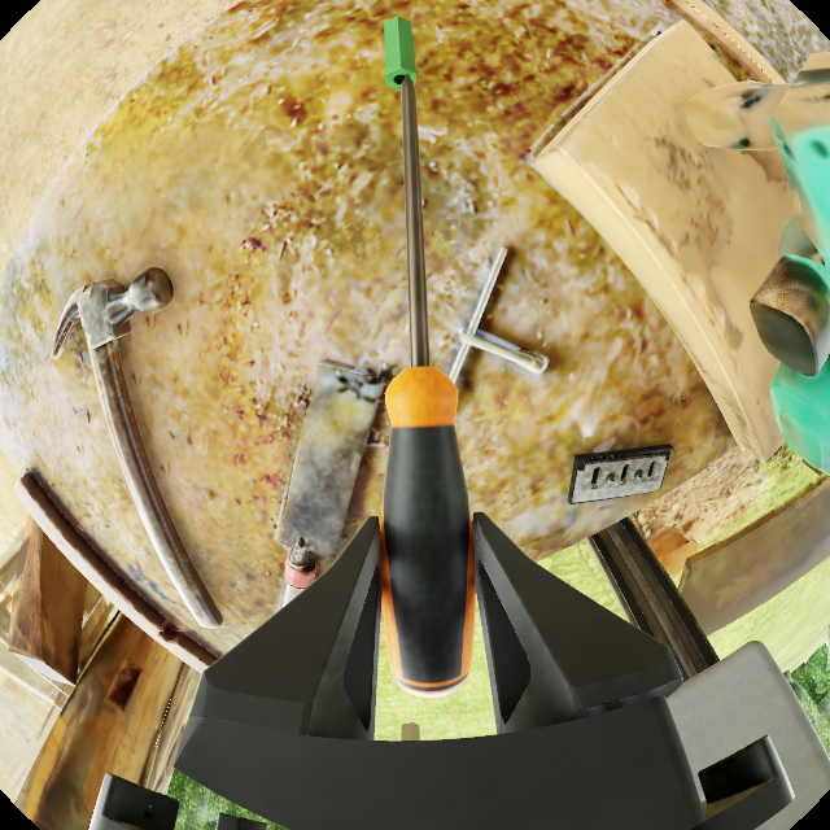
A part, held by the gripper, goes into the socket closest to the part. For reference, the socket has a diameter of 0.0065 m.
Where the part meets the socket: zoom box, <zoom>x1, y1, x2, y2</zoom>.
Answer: <zoom>310, 30, 440, 160</zoom>
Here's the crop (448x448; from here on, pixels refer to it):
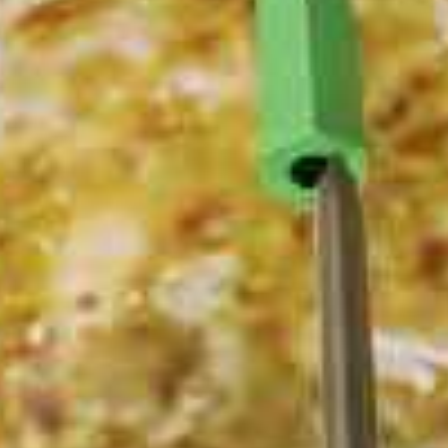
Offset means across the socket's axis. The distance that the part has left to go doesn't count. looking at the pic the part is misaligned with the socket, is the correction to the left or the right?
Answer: to the left
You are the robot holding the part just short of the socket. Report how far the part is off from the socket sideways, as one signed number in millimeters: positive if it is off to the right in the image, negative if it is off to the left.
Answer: +2.8 mm
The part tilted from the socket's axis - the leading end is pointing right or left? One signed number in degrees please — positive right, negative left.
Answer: 1
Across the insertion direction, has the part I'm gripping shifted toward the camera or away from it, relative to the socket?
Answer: It has shifted toward the camera.
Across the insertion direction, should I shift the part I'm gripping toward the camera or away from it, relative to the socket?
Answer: I should shift it away from the camera.
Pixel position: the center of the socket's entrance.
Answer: [314, 172]
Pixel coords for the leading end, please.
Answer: [336, 154]
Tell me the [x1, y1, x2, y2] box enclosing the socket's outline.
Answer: [288, 154, 340, 189]
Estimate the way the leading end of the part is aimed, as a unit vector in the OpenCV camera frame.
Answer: [-0.04, -1.00, -0.01]
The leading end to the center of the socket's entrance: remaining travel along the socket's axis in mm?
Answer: 1.3 mm
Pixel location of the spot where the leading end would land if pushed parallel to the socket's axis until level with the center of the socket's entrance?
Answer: [336, 148]
